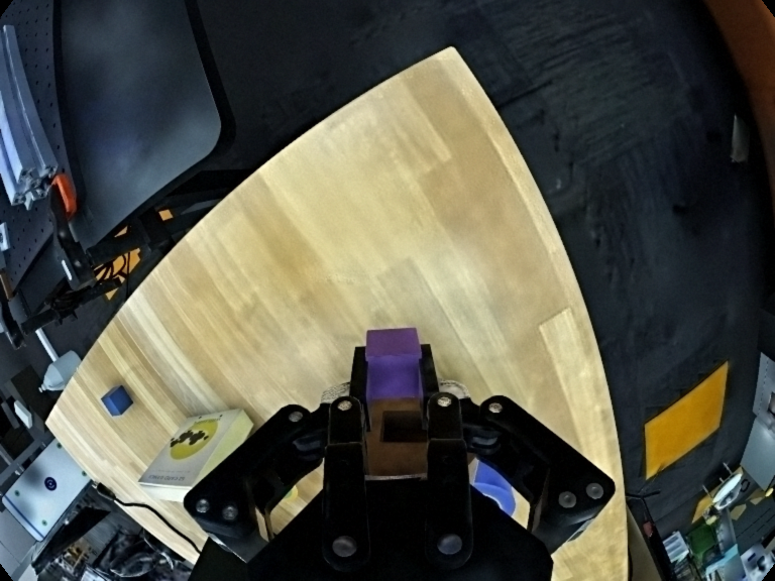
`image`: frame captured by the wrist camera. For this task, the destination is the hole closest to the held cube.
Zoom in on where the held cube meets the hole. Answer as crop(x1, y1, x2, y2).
crop(290, 320, 450, 480)
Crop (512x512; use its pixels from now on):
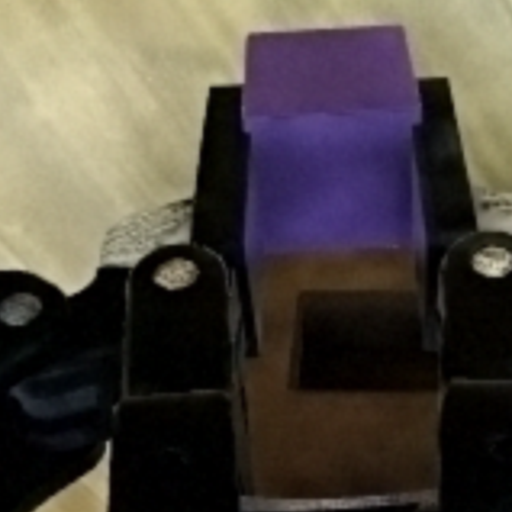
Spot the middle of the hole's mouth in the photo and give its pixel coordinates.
(367, 338)
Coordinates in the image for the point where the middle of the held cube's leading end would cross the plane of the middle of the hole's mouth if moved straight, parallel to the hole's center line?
(342, 354)
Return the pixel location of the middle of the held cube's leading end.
(335, 201)
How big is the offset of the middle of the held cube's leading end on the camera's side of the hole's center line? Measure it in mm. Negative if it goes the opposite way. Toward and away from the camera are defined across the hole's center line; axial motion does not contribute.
4.1
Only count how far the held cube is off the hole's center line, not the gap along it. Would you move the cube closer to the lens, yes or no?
No
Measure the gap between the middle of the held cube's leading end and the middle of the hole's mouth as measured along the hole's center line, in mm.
35.3 mm
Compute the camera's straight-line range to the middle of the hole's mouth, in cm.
19.7 cm
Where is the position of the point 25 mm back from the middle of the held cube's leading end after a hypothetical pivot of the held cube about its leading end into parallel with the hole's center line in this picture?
(329, 67)
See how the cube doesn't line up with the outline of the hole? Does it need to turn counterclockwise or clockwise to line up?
clockwise
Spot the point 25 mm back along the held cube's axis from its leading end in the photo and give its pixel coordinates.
(328, 70)
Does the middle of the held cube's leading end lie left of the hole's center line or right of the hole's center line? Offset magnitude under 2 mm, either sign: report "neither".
Left
